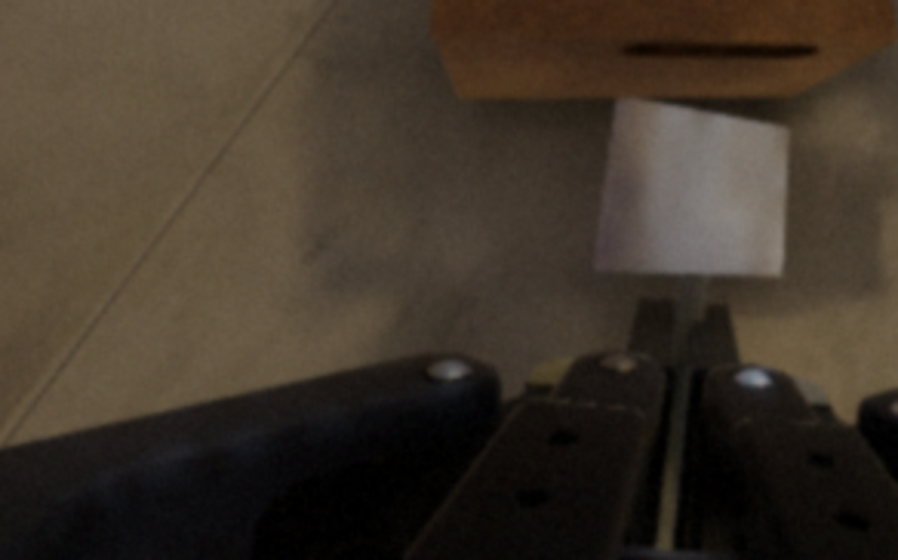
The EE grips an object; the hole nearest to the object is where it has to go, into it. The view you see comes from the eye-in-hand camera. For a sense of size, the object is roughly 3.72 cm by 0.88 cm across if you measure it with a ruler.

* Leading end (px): [708, 115]
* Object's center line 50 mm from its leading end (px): [681, 430]
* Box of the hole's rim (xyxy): [619, 43, 819, 58]
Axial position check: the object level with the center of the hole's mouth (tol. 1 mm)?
No
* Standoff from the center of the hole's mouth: 12 mm
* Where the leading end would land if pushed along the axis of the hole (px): [705, 51]
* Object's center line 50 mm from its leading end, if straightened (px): [722, 431]
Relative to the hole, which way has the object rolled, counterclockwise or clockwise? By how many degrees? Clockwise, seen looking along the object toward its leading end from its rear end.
Clockwise, 24°
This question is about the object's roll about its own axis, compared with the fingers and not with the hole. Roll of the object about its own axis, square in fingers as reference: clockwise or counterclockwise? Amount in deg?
Clockwise, 34°
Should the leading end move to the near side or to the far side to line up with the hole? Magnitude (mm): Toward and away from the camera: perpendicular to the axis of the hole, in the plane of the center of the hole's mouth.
Hard to tell from this view: somewhere between 4 mm to the near side and 7 mm to the far side. A closer look or another angle would help.
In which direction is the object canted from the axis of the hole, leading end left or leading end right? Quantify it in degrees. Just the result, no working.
Right, 8°
